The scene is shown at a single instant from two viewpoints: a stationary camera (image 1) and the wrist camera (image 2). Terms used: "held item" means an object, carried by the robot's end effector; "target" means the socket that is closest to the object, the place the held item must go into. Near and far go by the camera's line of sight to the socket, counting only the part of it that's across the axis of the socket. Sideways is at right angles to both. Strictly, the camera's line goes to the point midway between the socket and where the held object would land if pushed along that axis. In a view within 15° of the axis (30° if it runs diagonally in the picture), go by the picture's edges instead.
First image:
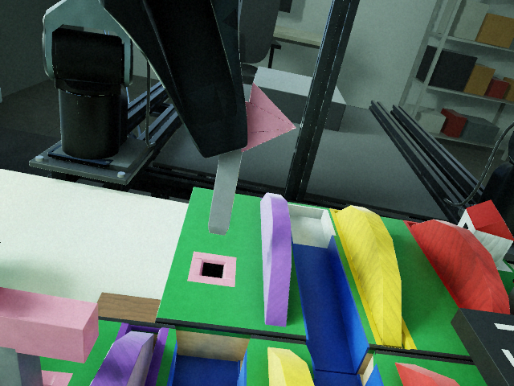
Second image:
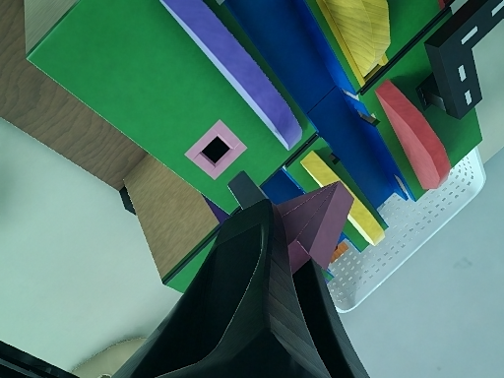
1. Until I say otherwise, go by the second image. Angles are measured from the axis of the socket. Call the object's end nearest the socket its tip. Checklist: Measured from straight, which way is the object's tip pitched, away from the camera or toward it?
The tip is pitched 14.2° away from the camera.
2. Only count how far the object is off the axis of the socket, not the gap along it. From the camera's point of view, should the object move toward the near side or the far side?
Toward the near side.
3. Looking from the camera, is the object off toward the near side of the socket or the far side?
Far side
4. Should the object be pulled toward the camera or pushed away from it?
pulled
